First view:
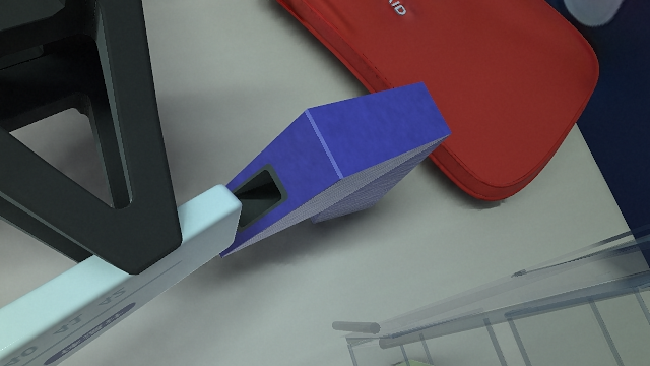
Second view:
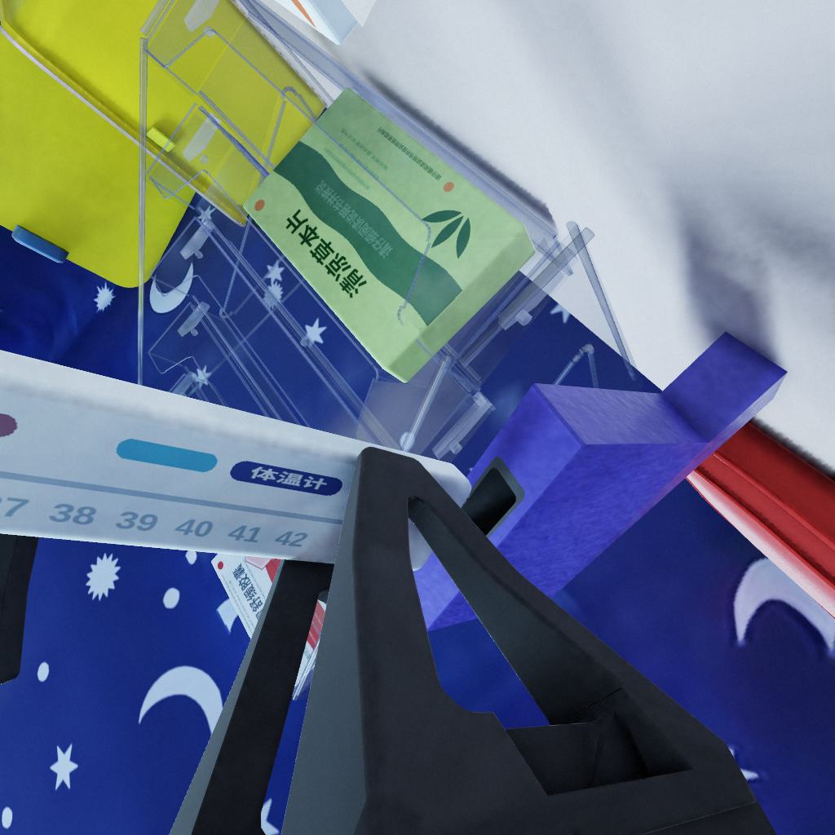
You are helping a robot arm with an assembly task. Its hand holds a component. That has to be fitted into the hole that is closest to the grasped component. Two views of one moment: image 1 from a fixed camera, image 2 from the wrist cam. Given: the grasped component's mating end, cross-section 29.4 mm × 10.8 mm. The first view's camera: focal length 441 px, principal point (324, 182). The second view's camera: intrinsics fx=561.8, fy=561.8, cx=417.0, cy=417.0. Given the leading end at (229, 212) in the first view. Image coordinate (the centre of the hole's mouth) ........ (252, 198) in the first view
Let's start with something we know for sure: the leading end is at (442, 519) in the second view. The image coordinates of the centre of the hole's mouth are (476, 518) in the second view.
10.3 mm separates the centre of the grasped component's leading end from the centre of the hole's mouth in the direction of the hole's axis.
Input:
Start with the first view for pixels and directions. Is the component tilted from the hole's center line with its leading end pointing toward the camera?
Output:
yes
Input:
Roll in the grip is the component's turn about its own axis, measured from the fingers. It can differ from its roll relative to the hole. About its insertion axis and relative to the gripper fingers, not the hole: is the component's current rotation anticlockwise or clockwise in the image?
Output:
anticlockwise
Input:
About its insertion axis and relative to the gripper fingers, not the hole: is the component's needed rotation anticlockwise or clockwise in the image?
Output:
clockwise
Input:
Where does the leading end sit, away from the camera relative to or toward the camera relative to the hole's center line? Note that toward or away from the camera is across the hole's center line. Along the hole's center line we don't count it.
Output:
toward
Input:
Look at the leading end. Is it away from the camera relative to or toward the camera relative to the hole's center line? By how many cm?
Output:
toward, 0.14 cm
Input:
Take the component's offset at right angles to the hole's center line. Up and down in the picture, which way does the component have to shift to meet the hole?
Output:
Up
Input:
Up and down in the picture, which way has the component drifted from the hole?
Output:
Down
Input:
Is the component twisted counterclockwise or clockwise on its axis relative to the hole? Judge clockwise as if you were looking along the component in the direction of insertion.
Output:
counterclockwise
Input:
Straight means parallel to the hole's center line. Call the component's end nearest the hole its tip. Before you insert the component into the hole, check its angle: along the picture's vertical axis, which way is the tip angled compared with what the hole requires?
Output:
Up
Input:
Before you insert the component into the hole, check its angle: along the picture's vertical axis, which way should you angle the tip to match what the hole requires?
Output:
Down
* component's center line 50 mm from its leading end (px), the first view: (66, 315)
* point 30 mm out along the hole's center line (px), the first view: (167, 230)
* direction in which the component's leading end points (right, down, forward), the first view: [0.68, -0.47, 0.57]
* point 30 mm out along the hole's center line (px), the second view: (383, 529)
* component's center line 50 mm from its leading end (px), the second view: (260, 488)
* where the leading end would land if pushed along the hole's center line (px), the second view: (471, 516)
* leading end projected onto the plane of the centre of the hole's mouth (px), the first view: (256, 202)
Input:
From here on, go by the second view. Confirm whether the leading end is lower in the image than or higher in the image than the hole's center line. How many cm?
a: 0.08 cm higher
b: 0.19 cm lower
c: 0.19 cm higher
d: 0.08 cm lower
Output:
a
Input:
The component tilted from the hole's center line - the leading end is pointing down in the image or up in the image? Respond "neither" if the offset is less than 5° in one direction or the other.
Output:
down
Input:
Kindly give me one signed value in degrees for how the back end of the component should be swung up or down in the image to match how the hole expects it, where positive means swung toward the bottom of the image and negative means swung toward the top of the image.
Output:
+12°
